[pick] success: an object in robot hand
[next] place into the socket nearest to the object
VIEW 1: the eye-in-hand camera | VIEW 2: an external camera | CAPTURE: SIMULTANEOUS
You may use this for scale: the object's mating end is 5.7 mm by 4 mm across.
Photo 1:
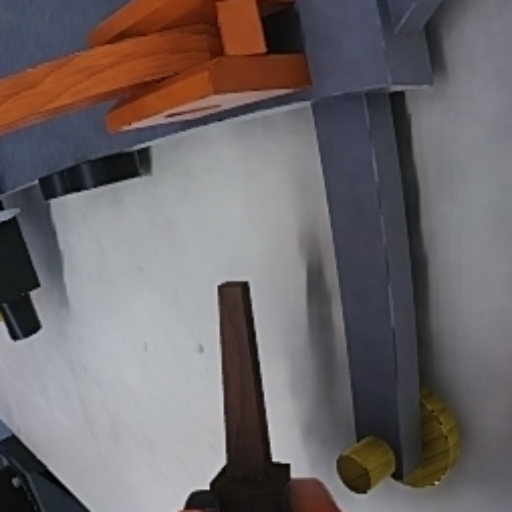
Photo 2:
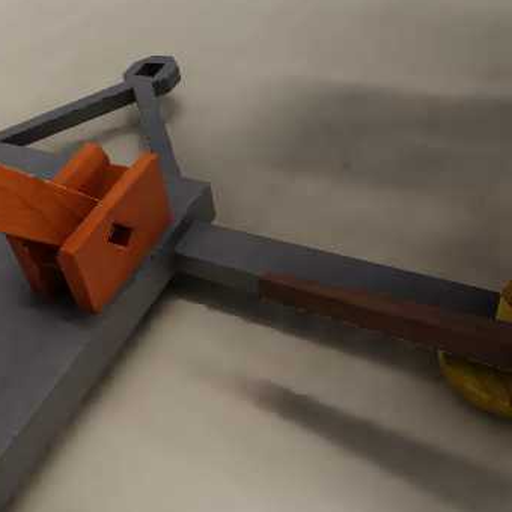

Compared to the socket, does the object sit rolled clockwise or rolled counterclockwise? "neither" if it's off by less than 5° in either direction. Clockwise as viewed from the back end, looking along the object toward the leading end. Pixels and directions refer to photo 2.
Counterclockwise
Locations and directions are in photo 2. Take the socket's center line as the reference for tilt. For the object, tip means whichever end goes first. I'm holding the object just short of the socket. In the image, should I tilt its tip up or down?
Up
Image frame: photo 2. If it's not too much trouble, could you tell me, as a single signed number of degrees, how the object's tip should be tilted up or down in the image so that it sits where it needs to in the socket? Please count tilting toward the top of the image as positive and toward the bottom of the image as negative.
+2°
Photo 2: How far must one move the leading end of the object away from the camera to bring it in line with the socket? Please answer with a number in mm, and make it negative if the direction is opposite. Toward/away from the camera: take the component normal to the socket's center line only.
-1
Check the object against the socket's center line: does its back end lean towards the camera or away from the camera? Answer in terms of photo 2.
Towards
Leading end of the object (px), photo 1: [233, 282]
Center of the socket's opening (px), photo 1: [191, 110]
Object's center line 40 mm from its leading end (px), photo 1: [250, 472]
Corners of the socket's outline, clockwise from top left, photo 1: [164, 115], [216, 104], [216, 106], [167, 117]
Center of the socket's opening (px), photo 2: [122, 235]
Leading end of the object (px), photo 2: [263, 283]
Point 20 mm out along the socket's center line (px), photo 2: [205, 258]
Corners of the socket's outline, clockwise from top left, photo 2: [115, 221], [135, 227], [128, 248], [108, 243]
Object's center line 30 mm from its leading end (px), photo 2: [447, 330]
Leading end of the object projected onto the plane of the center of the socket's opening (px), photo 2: [121, 242]
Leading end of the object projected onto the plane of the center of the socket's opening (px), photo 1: [194, 110]
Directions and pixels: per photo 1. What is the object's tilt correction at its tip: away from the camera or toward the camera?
The tip needs 2° toward the camera.
